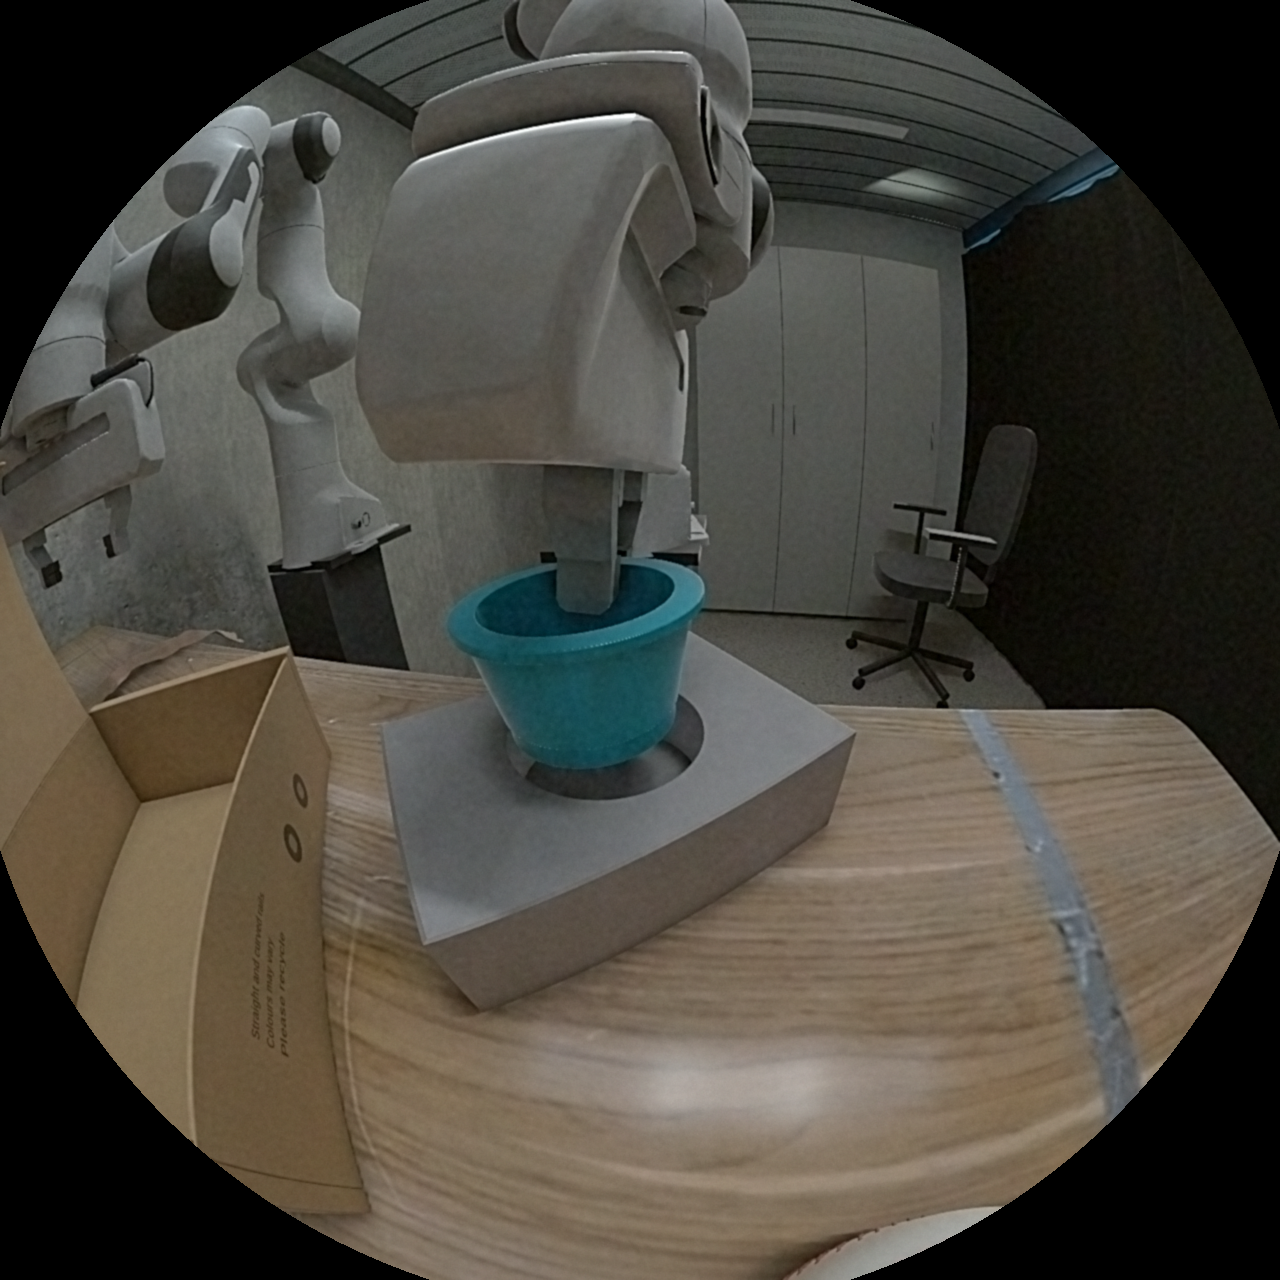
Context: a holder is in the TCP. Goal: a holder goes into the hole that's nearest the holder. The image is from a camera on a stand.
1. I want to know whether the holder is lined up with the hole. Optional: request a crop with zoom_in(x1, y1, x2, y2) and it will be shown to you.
zoom_in(490, 520, 830, 860)
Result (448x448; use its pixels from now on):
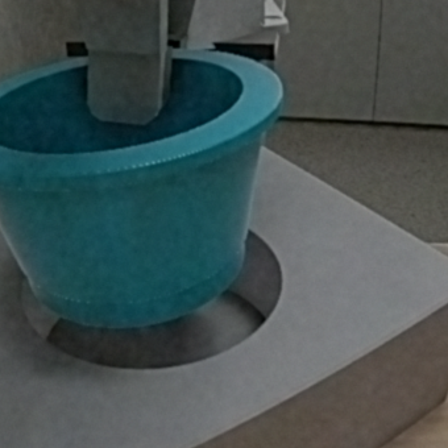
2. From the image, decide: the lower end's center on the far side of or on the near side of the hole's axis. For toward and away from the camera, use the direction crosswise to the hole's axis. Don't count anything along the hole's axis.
far side
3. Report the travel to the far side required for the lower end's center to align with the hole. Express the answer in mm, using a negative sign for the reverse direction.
-4.2
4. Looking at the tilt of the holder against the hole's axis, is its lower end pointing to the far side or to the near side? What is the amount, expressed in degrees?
near side, 1°
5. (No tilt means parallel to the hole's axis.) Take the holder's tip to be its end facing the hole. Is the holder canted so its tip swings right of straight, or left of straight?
Right
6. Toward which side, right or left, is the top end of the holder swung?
left
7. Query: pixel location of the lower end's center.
(135, 256)
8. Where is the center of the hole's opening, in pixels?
(150, 275)
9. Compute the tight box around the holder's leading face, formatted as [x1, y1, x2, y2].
[29, 202, 243, 327]
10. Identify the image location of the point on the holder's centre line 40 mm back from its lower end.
(111, 107)
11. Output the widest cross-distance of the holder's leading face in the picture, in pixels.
217 px
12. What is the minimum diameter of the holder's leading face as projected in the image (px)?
122 px
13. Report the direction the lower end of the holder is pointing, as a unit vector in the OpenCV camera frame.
[0.09, 0.90, 0.43]
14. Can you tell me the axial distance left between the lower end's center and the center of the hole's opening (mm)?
3.2 mm
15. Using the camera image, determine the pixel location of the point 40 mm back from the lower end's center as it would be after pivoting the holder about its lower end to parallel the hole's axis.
(121, 107)
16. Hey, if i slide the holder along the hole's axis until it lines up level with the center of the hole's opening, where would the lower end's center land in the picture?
(136, 266)
